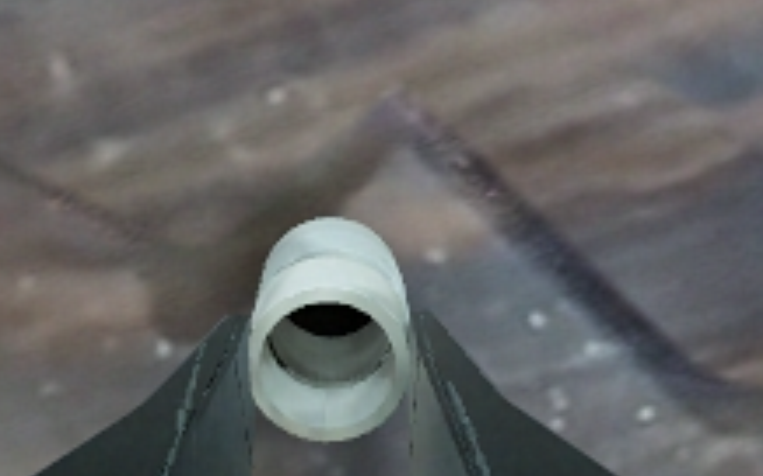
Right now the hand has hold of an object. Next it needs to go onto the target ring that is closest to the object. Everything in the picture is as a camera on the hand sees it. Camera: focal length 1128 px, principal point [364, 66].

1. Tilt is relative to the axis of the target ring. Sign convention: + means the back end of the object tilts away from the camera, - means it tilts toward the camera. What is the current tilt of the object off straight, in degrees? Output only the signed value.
+4
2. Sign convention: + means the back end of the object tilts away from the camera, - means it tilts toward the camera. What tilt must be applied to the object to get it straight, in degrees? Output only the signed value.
-4
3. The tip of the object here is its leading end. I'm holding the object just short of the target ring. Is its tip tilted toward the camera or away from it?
Toward the camera.
